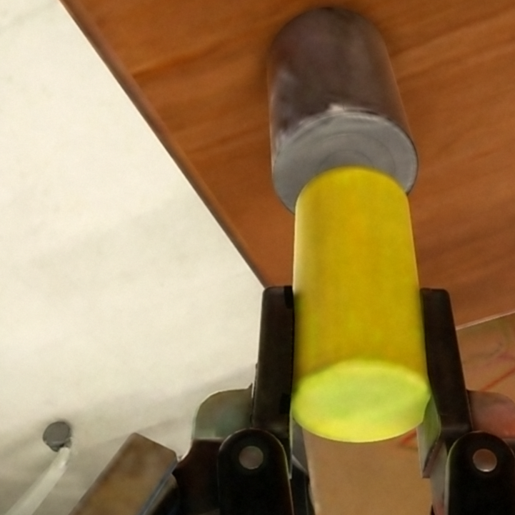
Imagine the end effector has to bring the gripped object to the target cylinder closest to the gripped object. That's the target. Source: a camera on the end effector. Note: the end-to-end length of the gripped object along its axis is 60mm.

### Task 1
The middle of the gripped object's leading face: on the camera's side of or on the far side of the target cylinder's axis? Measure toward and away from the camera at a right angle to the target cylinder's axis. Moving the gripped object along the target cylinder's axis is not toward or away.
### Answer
camera's side
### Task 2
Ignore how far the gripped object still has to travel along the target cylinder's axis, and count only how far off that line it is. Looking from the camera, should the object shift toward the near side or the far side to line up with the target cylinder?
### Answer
Far side
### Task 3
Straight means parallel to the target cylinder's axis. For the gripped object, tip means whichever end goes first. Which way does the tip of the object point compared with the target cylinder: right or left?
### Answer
Right
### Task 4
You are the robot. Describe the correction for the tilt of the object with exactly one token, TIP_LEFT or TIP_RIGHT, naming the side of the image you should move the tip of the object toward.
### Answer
TIP_LEFT
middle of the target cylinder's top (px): (346, 175)
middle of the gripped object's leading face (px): (352, 209)
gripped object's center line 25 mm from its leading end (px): (355, 279)
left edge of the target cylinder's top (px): (273, 188)
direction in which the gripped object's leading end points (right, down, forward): [-0.01, -0.76, 0.65]
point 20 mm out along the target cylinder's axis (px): (354, 221)
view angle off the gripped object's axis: 42 degrees
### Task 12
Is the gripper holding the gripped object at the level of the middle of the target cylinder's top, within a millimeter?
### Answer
no
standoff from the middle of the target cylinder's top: 22.5 mm
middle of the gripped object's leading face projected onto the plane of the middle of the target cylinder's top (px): (343, 157)
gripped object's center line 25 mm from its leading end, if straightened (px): (363, 278)
